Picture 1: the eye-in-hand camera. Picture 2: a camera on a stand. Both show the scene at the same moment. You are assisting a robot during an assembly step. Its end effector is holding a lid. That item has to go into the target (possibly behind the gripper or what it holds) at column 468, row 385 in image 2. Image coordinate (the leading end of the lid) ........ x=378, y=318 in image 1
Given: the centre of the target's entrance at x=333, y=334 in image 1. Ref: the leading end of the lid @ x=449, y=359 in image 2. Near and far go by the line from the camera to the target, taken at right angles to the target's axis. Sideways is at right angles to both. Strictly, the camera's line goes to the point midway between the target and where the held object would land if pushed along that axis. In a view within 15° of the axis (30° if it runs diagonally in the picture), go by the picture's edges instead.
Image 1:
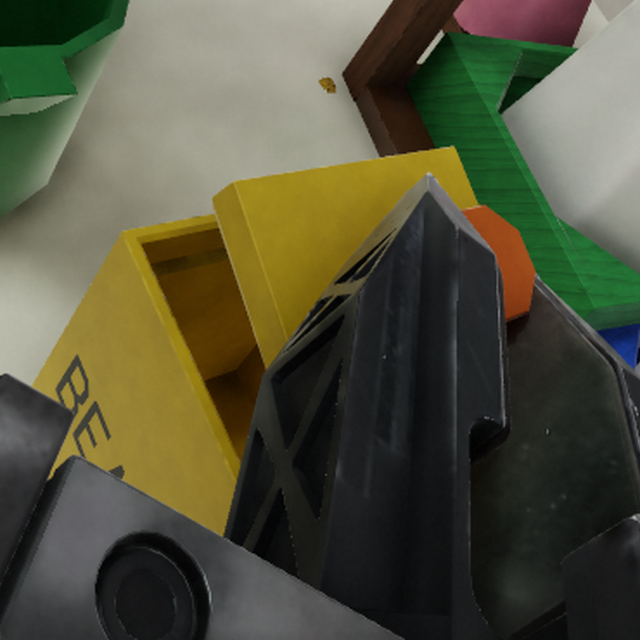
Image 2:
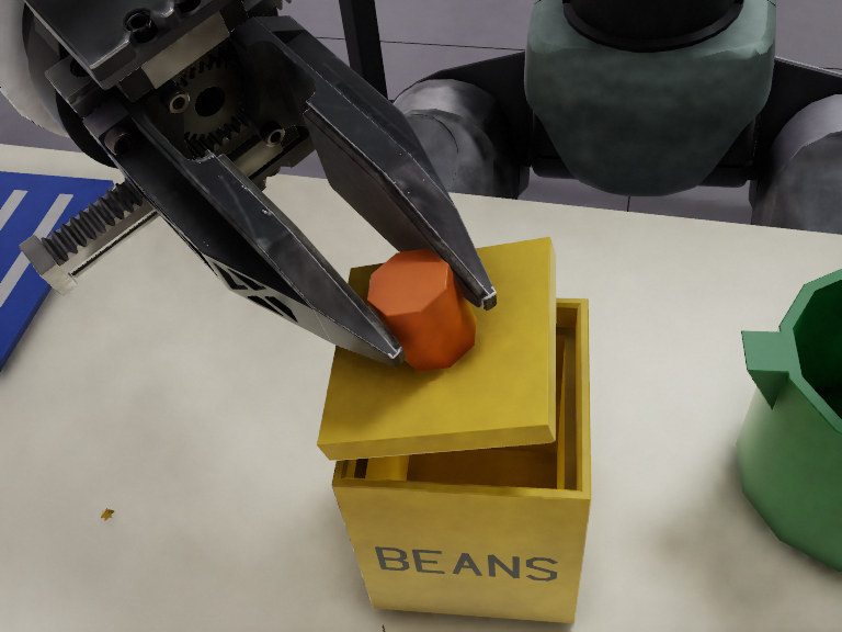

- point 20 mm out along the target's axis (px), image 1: x=394, y=265
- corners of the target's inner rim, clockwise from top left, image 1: x=138, y=239, x=373, y=191, x=509, y=420, x=276, y=539
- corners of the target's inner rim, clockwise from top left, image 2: x=375, y=298, x=579, y=304, x=580, y=490, x=342, y=477
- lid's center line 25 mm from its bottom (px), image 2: x=408, y=284
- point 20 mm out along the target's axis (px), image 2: x=464, y=328
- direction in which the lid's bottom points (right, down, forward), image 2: [0.33, 0.60, 0.73]
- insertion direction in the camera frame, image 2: [0.09, 0.63, 0.77]
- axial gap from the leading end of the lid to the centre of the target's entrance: 0.010 m
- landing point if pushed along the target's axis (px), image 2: x=452, y=387
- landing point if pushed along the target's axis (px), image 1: x=346, y=352

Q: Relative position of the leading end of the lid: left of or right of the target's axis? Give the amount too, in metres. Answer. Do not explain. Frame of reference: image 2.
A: left, 0.004 m

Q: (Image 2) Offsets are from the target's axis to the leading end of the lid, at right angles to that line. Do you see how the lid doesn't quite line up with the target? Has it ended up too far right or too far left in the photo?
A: It's ended up too far left.

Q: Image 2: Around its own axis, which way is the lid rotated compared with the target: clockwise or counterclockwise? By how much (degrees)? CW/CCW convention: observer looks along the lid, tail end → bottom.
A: 0°

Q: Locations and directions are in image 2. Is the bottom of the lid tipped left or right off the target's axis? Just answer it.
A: right
